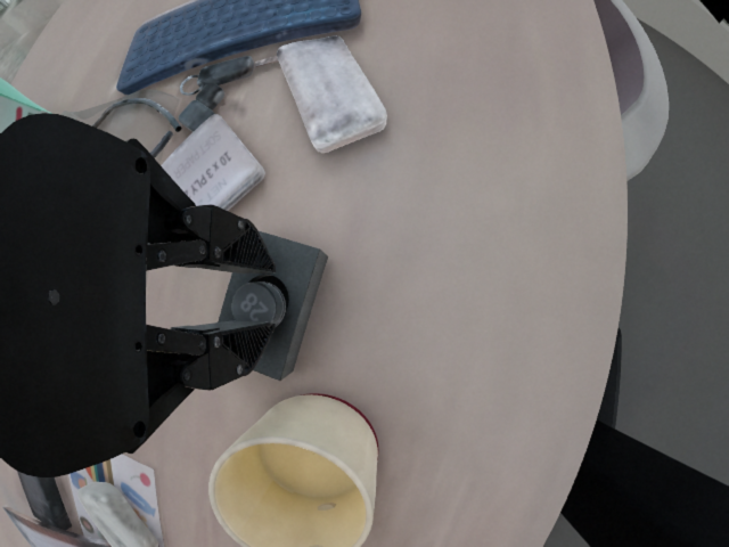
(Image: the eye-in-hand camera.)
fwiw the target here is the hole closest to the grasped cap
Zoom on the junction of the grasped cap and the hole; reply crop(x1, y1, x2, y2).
crop(210, 250, 330, 370)
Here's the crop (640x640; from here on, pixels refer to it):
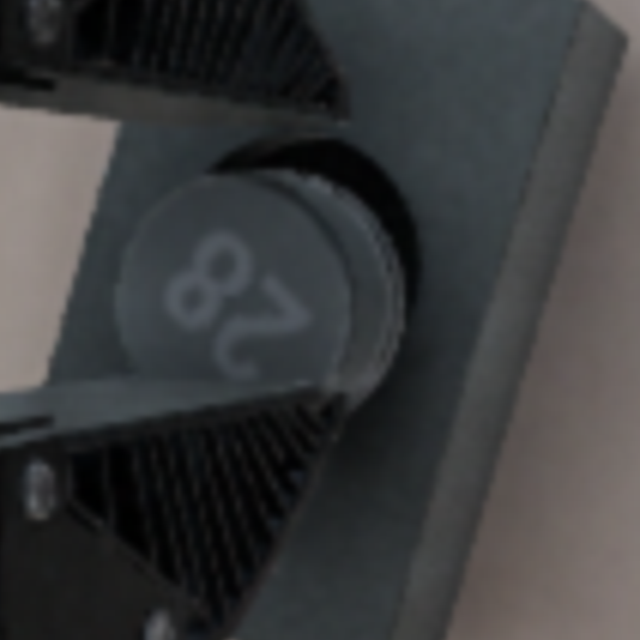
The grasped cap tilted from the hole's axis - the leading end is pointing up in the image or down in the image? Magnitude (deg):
2 deg up
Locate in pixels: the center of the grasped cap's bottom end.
(284, 300)
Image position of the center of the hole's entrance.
(293, 264)
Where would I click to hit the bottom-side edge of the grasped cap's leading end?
(286, 428)
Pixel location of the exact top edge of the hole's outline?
(296, 131)
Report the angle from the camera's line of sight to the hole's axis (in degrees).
20
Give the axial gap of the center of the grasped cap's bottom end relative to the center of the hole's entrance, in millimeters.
4
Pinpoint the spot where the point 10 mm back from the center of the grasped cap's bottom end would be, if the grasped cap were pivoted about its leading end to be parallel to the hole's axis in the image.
(255, 300)
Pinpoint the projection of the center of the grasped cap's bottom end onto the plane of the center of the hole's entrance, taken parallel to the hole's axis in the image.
(295, 300)
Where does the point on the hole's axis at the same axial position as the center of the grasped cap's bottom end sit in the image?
(283, 263)
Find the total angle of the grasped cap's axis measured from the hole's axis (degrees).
2
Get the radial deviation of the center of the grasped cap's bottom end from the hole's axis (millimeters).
4
